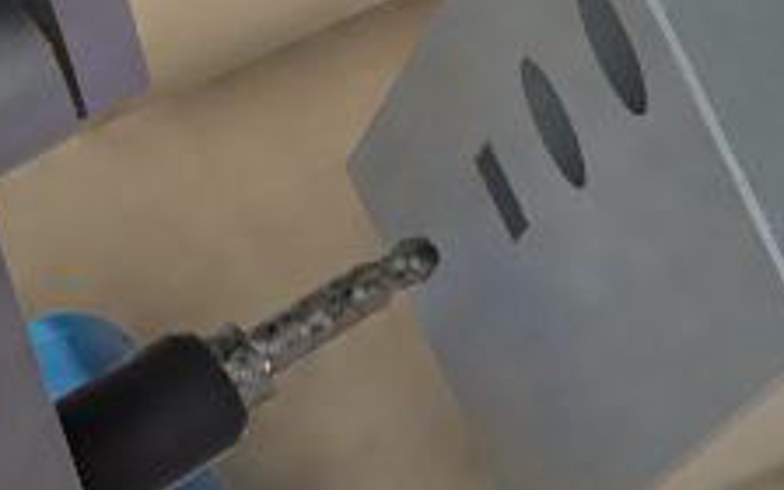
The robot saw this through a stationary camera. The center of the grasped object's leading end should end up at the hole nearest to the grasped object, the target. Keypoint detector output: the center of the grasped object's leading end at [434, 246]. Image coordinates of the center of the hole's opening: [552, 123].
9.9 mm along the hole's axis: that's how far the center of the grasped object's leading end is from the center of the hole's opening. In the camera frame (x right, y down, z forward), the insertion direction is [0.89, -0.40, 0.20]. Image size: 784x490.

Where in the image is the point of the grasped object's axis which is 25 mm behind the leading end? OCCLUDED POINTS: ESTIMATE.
[118, 442]
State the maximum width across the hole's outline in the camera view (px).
143 px
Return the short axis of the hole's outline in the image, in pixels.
34 px
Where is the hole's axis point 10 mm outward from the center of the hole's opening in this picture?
[417, 183]
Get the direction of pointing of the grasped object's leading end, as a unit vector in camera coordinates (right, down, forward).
[0.83, -0.51, 0.22]
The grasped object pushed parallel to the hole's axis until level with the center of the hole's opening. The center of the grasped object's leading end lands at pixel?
[567, 187]
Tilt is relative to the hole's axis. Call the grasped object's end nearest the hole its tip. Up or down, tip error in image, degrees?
Up 7°
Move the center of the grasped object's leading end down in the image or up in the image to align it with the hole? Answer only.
up
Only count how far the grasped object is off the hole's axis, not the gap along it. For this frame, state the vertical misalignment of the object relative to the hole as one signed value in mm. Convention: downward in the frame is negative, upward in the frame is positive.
-4 mm
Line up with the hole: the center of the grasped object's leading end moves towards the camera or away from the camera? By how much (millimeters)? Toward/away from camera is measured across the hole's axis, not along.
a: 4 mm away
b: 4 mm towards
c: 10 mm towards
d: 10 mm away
b
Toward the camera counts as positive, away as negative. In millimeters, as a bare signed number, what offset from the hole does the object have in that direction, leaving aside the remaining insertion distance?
-4
